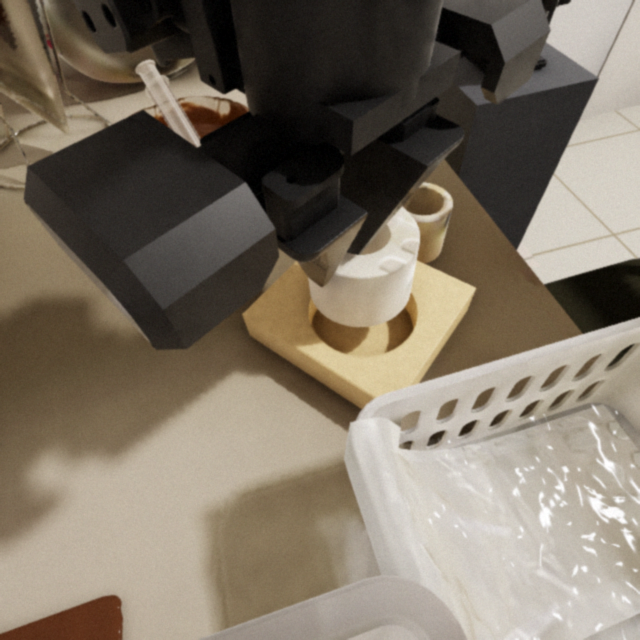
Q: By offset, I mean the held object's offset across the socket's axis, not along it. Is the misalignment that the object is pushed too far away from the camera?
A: Yes
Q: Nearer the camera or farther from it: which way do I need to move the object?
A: Nearer the camera.
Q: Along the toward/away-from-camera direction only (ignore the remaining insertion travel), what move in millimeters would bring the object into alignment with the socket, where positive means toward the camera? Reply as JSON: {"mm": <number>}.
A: {"mm": 12.1}
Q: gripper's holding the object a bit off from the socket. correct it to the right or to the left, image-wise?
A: to the right
